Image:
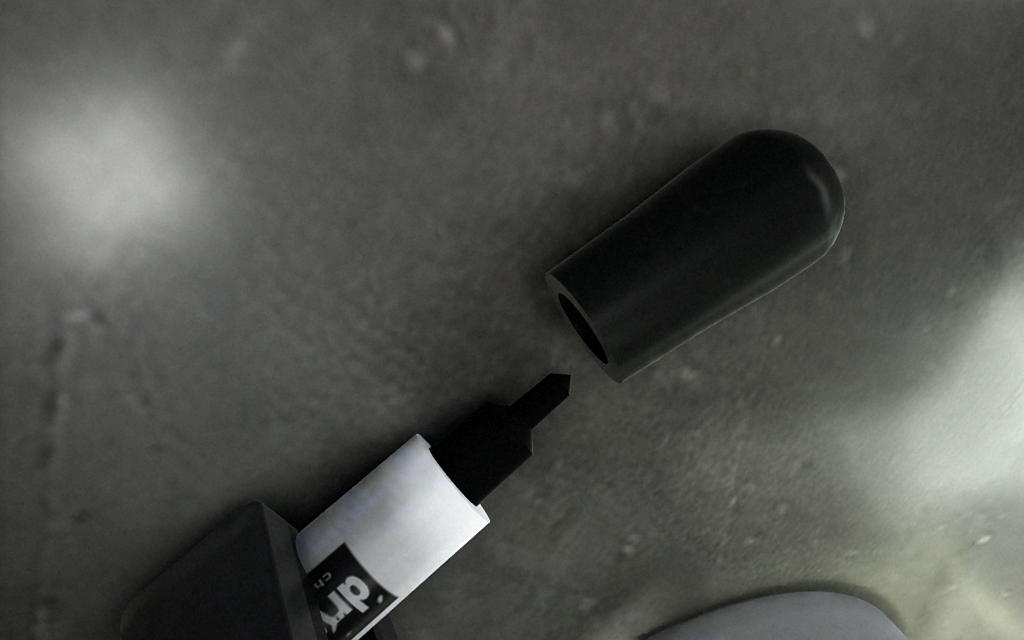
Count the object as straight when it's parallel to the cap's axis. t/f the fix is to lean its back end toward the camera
false
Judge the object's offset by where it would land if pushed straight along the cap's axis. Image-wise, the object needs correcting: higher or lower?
Higher
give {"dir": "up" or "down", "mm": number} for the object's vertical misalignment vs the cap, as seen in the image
{"dir": "down", "mm": 4.1}
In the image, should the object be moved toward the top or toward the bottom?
Top
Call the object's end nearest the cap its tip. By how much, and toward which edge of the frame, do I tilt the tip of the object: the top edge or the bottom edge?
6° toward the bottom edge
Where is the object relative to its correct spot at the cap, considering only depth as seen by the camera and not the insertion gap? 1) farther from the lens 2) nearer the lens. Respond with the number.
1
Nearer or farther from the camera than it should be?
farther
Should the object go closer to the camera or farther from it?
Closer
